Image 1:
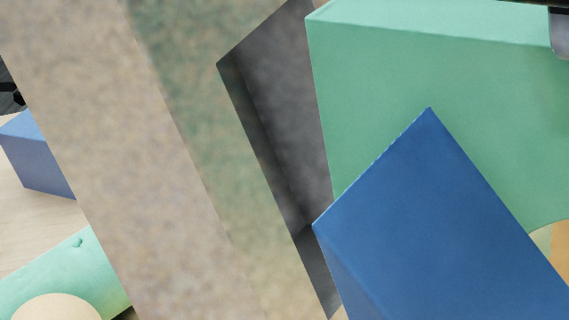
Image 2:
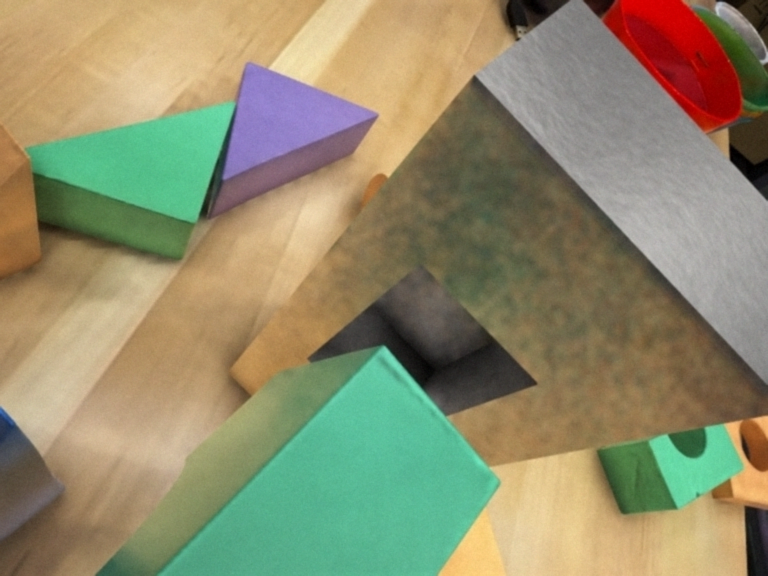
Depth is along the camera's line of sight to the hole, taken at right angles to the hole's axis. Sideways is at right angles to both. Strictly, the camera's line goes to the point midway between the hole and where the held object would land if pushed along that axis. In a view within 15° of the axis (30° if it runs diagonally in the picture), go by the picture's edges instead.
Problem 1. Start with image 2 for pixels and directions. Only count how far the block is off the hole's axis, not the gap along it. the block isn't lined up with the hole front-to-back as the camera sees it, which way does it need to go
back, away from the camera

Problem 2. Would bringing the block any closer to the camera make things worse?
Yes

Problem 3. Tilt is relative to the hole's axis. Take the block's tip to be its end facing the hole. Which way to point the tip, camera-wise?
Away from the camera.

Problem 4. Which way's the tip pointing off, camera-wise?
Toward the camera.

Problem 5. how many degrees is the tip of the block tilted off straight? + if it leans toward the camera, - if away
+8°

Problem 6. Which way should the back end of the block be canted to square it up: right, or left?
It should be canted right.

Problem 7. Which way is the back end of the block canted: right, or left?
It's canted left.
